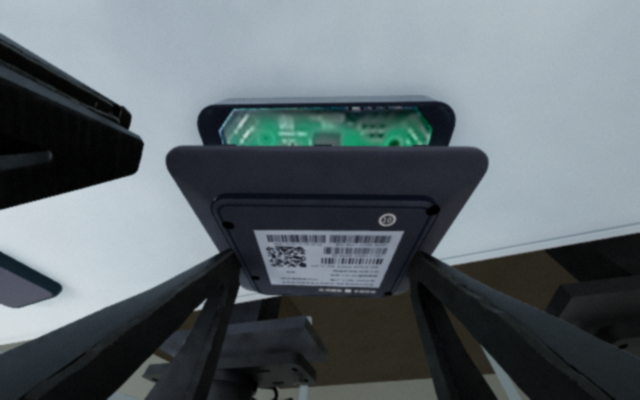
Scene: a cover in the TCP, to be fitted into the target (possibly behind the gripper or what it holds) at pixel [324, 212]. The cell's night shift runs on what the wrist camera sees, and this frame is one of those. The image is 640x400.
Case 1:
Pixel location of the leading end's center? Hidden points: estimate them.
(323, 240)
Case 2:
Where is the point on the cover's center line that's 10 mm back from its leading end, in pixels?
(323, 258)
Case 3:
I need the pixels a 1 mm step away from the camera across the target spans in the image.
1.4
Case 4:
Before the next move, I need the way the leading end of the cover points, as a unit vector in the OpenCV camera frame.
[0.03, -0.69, 0.72]
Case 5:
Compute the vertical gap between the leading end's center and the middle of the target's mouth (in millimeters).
16 mm
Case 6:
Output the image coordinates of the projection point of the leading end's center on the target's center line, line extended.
(323, 232)
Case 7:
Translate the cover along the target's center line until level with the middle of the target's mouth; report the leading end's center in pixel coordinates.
(324, 219)
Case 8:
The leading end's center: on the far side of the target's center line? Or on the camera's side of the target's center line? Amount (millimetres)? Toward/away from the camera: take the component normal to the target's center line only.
far side, 5 mm
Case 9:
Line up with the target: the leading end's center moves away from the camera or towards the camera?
towards
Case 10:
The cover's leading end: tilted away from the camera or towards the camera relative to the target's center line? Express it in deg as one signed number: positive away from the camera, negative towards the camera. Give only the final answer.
-9
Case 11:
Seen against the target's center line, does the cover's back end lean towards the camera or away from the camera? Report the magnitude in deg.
away, 9 degrees
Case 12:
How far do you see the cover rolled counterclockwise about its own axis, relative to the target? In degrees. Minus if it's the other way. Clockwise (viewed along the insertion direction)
-1
